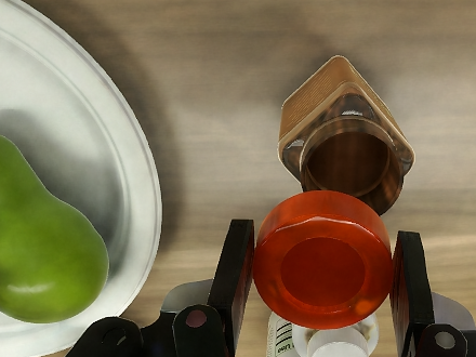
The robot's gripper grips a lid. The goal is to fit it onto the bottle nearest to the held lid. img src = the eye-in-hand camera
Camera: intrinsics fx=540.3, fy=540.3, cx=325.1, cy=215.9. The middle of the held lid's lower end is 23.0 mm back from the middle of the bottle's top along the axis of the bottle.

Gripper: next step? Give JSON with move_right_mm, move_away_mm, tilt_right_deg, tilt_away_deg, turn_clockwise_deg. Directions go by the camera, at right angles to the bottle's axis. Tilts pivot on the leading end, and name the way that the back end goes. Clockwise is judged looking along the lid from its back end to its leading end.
{"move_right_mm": 13.7, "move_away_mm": -14.4, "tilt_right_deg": 3, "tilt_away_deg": -3, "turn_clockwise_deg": 0}
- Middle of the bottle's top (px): (352, 178)
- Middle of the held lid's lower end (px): (323, 249)
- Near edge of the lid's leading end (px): (312, 190)
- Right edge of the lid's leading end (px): (390, 241)
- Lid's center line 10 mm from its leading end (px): (323, 267)
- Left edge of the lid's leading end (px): (257, 257)
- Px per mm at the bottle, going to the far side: 2.6
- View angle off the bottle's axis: 22°
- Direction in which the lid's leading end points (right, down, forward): [0.01, -0.48, 0.87]
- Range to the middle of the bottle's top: 19.4 cm
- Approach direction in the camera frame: [-0.04, -0.43, 0.90]
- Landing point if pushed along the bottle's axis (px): (321, 219)
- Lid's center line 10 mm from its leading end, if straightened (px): (324, 265)
